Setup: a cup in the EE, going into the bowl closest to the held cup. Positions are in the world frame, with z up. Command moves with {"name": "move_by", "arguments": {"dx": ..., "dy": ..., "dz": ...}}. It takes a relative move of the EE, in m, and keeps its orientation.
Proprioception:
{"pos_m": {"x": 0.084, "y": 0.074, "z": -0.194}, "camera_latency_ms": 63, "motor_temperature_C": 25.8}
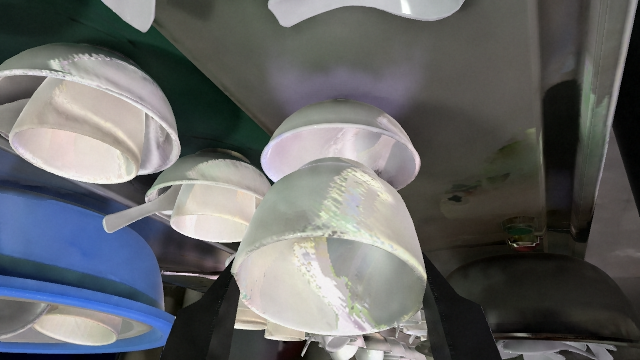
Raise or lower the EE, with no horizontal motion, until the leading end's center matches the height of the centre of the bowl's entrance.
{"name": "move_by", "arguments": {"dx": 0.000, "dy": 0.000, "dz": -0.032}}

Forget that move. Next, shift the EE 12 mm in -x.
{"name": "move_by", "arguments": {"dx": -0.012, "dy": 0.000, "dz": 0.000}}
